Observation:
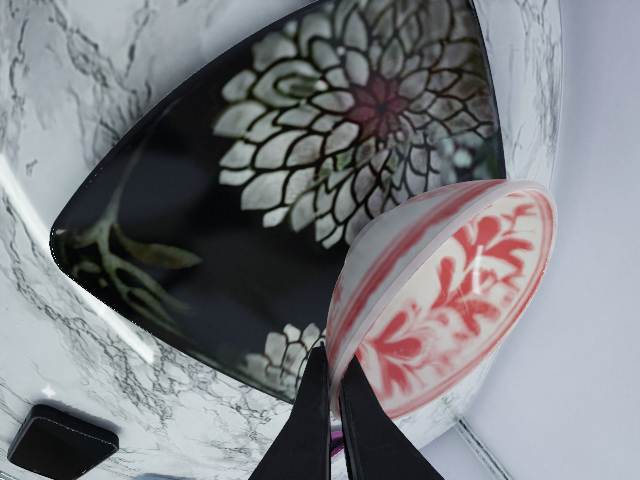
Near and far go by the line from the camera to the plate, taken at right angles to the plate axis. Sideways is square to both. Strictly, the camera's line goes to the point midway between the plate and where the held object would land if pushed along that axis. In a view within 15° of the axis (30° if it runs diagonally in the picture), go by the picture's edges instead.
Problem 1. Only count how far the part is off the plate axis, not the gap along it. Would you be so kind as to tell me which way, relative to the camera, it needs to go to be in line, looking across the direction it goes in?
Toward the camera
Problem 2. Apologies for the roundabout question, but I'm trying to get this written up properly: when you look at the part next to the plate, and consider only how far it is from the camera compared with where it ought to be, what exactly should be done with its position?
Move it closer to the camera
